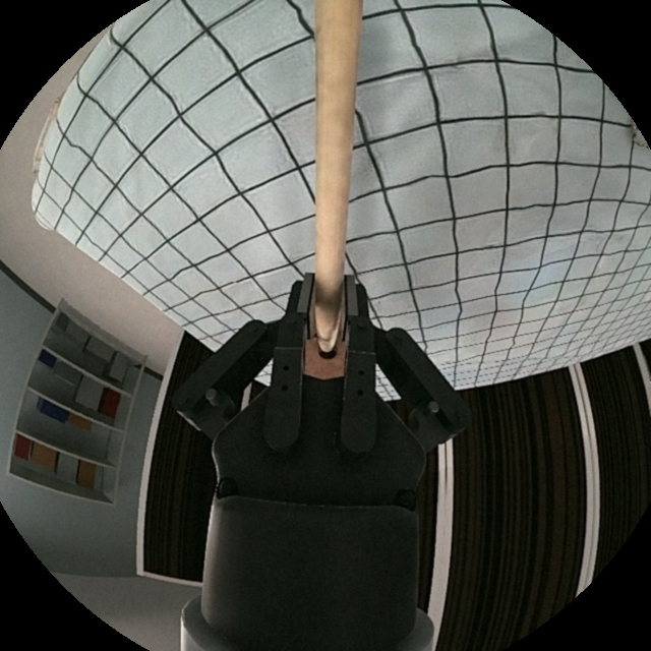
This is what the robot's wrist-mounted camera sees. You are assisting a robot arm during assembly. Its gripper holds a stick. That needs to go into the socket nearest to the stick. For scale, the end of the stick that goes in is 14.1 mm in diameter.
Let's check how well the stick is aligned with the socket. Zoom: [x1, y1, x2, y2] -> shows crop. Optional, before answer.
[270, 290, 380, 400]
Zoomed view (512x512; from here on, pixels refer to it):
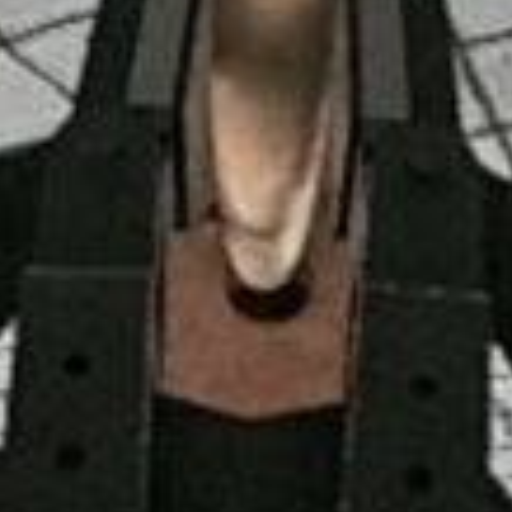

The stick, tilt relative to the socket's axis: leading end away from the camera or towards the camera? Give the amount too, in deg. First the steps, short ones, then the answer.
Leading end at [264, 264]
50 mm back along its center line: [271, 84]
If it were straight, that would be at [261, 104]
The difference has a component of 19.8 px away from the camera
At about 5.56 px/mm, that's 19.8 / 5.56 = 3.6 mm
Its rear end leans asin(3.6 / 50) = 4° that way, so its leading end points towards the camera
Answer: Towards, 4°

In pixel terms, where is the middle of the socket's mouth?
[268, 281]

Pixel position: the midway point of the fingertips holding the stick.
[274, 8]

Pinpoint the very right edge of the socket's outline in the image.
[314, 281]

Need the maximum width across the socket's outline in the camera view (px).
92 px

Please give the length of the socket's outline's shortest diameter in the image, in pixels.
82 px

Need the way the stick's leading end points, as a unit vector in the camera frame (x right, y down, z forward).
[-0.02, 0.59, 0.80]

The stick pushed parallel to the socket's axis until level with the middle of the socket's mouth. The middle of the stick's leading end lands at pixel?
[264, 270]
